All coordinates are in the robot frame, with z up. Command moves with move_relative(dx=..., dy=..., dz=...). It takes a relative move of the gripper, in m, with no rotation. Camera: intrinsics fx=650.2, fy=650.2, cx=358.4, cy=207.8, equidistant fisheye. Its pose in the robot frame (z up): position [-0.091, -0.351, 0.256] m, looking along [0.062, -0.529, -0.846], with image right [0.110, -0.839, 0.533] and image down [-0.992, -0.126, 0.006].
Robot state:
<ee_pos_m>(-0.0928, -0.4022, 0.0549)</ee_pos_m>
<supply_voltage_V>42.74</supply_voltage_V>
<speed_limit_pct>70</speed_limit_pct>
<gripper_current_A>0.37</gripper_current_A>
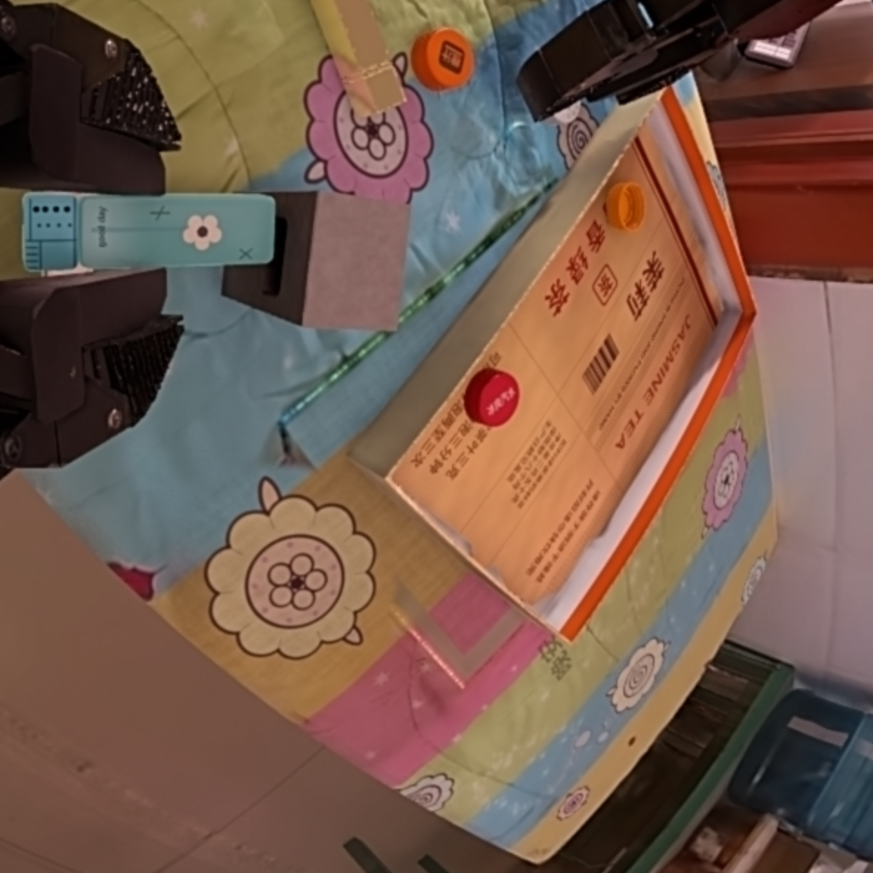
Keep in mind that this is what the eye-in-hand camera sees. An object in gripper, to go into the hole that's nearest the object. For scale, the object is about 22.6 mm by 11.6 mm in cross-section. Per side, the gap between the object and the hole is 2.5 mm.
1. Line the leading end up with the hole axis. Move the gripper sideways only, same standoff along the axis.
move_relative(dx=-0.0094, dy=0.0000, dz=-0.0025)
